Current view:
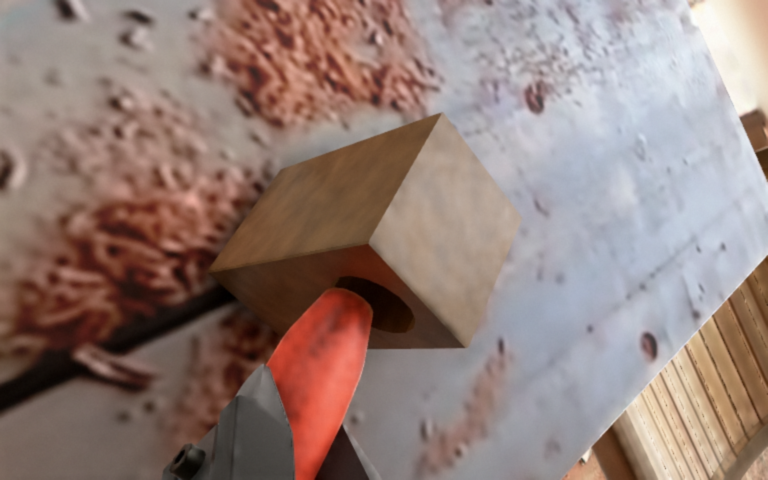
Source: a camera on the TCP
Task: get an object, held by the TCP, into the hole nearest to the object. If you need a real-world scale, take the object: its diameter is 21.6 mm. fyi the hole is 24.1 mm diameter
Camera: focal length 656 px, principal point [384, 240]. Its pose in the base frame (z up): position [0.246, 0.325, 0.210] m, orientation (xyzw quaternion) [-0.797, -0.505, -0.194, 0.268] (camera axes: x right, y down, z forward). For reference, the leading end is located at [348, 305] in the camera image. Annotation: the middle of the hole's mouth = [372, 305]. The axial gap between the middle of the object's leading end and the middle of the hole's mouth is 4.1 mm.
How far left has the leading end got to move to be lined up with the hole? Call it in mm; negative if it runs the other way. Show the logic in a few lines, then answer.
Leading end at [348, 305], hole at [372, 305]
Gap along the axis ≈ 4.1 mm
Pushed straight in, it lands at [354, 292]
Its miss has a component of 21.6 px left
Scale that way ≈ 3.84 px/mm
Offset = 21.6 / 3.84 = 5.6 mm
So: -5.6
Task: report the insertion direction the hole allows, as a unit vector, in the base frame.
[-0.48, 0.87, 0.00]
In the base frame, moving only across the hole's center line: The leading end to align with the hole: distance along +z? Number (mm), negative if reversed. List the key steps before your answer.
Move right ≈ 5.6 mm, along [0.80, 0.44, 0.41]
Move farther from the camera ≈ 1.8 mm, along [0.36, 0.20, -0.91]
z: 5.6 × 0.41 + 1.8 × -0.91 = 0.7 mm
So: 0.7
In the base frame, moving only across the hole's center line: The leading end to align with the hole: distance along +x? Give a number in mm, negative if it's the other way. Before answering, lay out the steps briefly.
Move right ≈ 5.6 mm, along [0.80, 0.44, 0.41]
Move farther from the camera ≈ 1.8 mm, along [0.36, 0.20, -0.91]
x: 5.6 × 0.8 + 1.8 × 0.36 = 5.1 mm
So: 5.1
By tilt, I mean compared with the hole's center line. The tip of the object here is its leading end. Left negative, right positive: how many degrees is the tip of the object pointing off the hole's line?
-2°
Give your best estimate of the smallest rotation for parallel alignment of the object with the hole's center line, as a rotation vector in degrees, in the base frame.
[4, 2, 0]
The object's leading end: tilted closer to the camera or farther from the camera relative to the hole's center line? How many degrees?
4 deg farther
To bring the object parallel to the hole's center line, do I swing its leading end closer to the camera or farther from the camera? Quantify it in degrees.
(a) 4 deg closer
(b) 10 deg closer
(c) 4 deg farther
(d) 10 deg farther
a
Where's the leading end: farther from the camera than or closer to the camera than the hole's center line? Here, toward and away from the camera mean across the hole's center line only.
closer
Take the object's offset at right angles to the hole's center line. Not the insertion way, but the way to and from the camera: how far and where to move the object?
1.8 mm farther from the camera
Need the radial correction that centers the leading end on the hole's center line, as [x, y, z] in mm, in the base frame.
[5.1, 2.8, 0.6]
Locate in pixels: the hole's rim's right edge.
[413, 328]
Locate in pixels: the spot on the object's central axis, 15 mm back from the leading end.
[323, 353]
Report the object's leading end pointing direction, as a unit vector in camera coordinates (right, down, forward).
[0.36, -0.72, 0.59]
